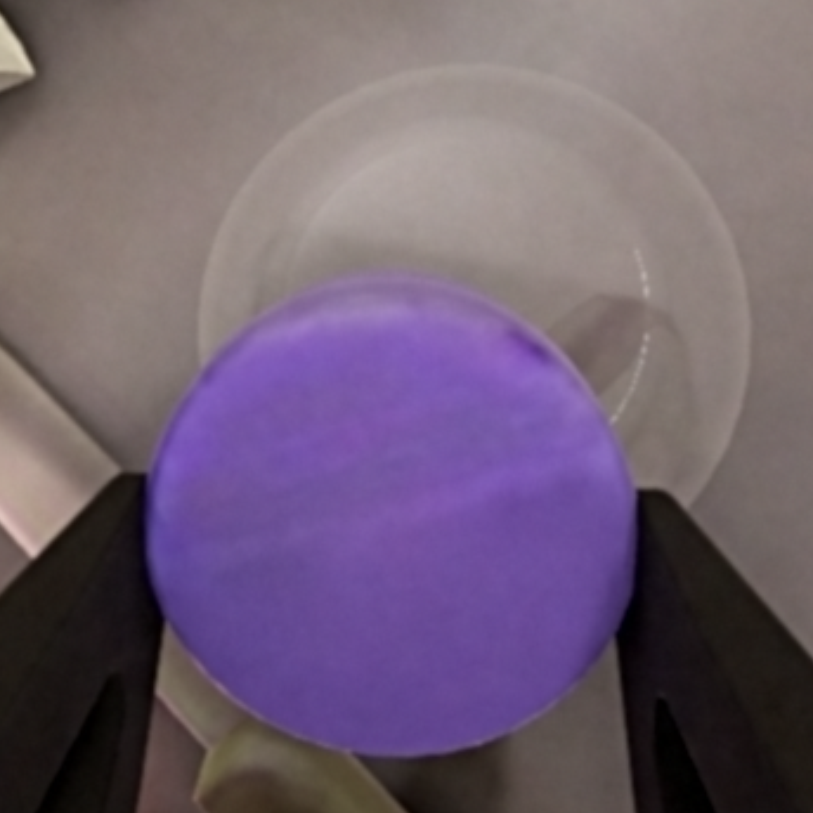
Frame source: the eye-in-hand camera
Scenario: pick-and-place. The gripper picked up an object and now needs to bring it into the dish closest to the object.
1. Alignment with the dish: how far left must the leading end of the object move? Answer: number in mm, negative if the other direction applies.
-8.2
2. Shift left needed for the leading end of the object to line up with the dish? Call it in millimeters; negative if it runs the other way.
-8.2
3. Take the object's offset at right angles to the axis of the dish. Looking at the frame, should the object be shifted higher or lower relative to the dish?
Higher
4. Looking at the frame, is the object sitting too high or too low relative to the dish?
Too low
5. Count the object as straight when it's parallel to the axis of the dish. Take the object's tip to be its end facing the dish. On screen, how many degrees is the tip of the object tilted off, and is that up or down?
5°, up
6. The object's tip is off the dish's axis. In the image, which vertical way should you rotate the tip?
Down
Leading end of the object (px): [389, 450]
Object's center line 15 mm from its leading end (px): [386, 522]
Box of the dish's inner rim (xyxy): [216, 82, 731, 586]
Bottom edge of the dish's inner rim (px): [464, 590]
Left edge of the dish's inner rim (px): [212, 334]
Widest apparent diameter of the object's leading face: 377 px
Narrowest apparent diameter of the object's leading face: 349 px
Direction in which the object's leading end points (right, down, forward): [0.08, -0.15, 0.99]
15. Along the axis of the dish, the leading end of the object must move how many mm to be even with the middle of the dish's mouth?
Hard to tell from nearly end-on: probably 4 to 15 mm. A look from the side would help.
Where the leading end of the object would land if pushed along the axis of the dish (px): [392, 418]
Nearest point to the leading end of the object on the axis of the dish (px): [473, 362]
